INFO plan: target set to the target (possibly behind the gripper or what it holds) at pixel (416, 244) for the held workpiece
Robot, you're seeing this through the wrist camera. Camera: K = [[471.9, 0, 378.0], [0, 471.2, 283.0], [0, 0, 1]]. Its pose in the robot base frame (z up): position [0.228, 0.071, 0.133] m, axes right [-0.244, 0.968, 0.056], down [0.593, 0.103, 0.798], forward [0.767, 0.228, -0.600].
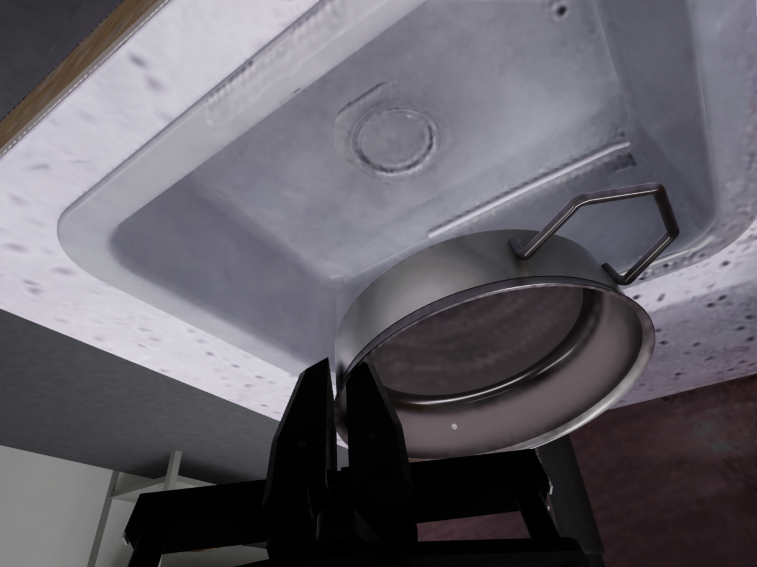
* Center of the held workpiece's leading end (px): x=467, y=329
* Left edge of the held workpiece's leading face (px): x=340, y=361
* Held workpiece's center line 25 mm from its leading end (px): x=489, y=389
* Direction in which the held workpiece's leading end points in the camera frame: [-0.15, -0.70, 0.70]
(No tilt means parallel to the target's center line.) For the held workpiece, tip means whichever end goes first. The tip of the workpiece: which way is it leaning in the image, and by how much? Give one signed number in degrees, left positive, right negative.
7°
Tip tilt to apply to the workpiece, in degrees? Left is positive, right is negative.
-7°
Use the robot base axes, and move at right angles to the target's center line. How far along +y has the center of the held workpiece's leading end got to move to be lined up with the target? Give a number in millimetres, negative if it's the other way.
-12.3
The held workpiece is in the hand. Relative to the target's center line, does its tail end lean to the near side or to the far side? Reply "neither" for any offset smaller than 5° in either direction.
Near side
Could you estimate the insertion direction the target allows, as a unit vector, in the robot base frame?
[0.00, 0.00, -1.00]
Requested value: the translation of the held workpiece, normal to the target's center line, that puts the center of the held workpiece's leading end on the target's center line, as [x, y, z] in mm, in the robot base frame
[5.9, -12.3, 0.0]
